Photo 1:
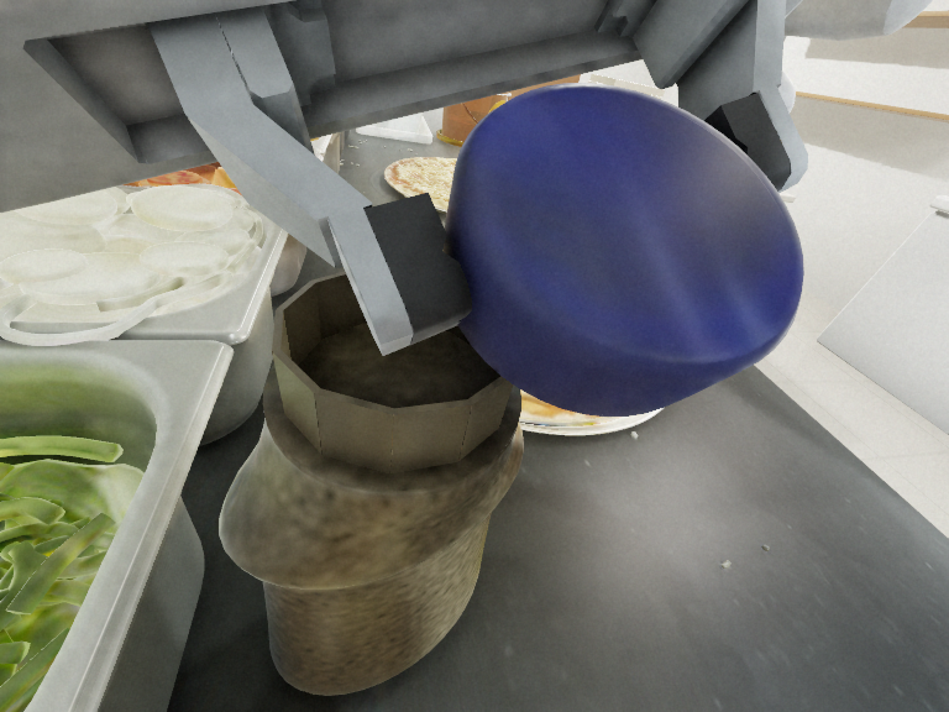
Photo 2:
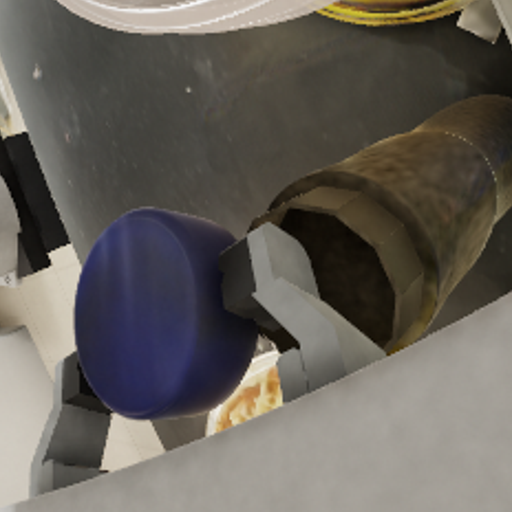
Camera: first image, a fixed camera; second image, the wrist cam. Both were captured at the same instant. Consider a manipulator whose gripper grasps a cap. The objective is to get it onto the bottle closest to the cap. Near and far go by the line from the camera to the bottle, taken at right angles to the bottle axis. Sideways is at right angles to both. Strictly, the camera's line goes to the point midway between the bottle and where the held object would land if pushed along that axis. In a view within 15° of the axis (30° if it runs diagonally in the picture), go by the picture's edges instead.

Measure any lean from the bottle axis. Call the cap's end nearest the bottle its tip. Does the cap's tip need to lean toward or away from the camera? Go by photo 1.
It needs to lean toward the camera.
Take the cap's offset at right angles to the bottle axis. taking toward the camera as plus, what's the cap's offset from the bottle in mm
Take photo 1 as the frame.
-7.3 mm
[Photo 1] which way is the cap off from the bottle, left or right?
right
